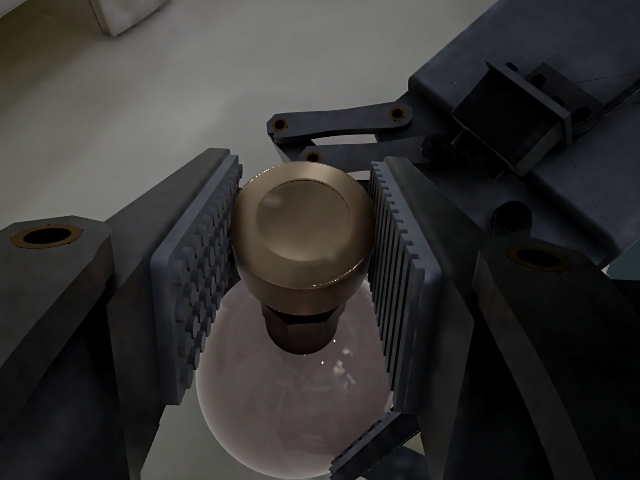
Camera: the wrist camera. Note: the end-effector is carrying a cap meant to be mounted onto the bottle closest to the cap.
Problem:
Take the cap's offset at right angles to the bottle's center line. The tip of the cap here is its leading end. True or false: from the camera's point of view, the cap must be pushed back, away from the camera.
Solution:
True
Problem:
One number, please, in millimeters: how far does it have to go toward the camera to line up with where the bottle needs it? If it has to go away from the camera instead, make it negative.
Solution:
-2.3 mm
